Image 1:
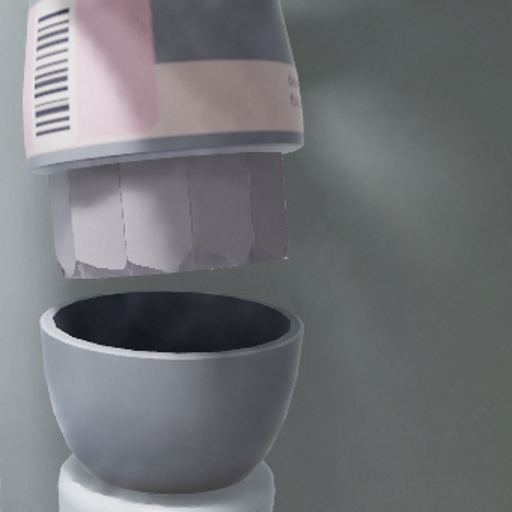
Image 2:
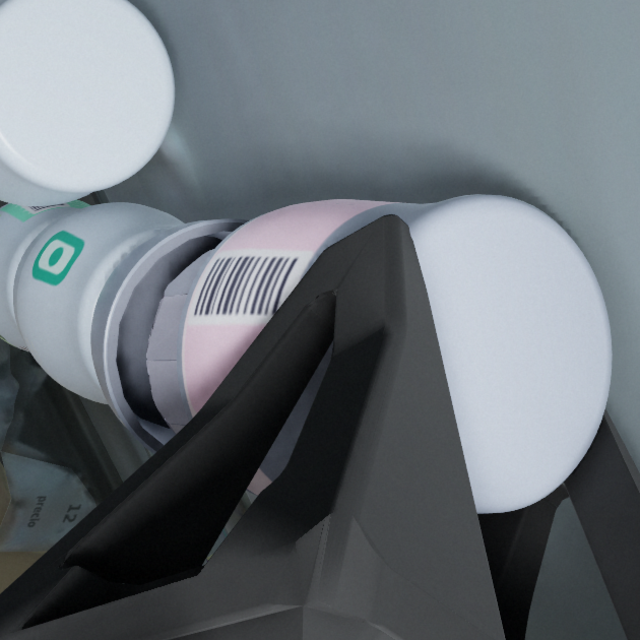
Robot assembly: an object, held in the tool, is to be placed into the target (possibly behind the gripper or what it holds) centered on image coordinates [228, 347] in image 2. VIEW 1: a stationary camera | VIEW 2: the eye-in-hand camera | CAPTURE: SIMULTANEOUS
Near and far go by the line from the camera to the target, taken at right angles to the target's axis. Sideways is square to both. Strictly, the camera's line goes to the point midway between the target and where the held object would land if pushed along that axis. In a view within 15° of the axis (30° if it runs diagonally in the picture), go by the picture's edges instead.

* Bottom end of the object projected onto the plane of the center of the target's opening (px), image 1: [173, 319]
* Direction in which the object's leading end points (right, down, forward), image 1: [0.09, 0.99, 0.13]
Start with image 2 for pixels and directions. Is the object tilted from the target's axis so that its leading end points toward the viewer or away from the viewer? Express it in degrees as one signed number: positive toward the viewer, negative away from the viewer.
3
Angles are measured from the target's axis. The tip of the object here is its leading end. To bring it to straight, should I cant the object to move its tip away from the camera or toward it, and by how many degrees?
Tip away from the camera, 3°
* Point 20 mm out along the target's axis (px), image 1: [174, 221]
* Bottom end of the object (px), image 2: [250, 356]
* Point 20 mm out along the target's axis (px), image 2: [268, 363]
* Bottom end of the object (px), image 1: [174, 267]
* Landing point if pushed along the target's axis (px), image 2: [229, 348]
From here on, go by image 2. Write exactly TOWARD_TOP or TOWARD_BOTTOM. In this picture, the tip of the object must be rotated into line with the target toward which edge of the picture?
TOWARD_TOP
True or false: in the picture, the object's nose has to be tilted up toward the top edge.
True
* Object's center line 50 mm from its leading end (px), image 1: [152, 10]
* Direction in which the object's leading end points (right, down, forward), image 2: [-0.54, 0.03, 0.84]
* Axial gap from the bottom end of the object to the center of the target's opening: 10.8 mm
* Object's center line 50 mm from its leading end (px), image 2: [409, 354]
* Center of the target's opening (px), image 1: [171, 319]
